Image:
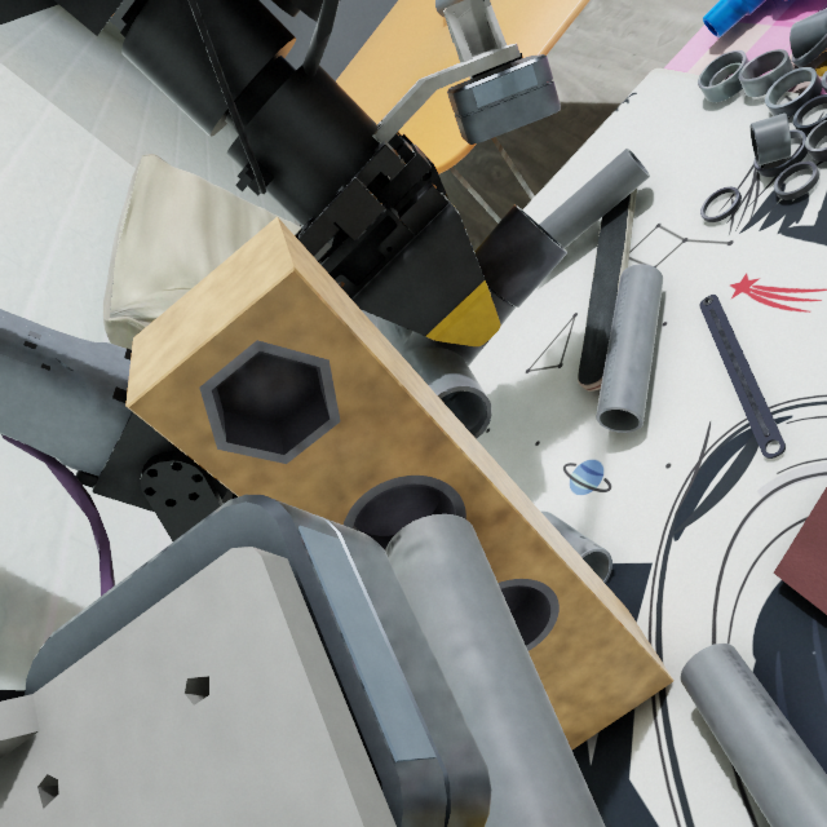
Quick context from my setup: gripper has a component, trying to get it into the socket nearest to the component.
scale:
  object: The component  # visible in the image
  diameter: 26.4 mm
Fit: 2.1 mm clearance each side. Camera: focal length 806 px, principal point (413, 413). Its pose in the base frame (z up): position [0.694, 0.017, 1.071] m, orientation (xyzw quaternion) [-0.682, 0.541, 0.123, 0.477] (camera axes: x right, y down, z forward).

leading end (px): (430, 546)
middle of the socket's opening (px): (405, 527)
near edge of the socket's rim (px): (389, 488)
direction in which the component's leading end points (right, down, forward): [-0.27, -0.62, 0.73]
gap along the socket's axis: 8.2 mm
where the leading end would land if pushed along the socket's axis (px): (422, 528)
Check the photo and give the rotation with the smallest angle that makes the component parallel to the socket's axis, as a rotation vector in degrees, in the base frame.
[-6, 5, 5]
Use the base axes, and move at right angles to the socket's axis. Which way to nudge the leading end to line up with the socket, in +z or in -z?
+z
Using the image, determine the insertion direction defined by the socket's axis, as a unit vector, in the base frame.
[0.63, 0.78, 0.00]
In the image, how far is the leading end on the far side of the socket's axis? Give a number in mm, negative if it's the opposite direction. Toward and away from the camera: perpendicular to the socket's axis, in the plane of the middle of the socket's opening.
+2.6
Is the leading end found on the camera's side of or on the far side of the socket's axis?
far side
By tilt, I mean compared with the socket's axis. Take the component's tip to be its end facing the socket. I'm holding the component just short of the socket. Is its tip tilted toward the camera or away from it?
Toward the camera.
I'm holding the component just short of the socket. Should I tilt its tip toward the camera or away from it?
Away from the camera.
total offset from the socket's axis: 5.4 mm
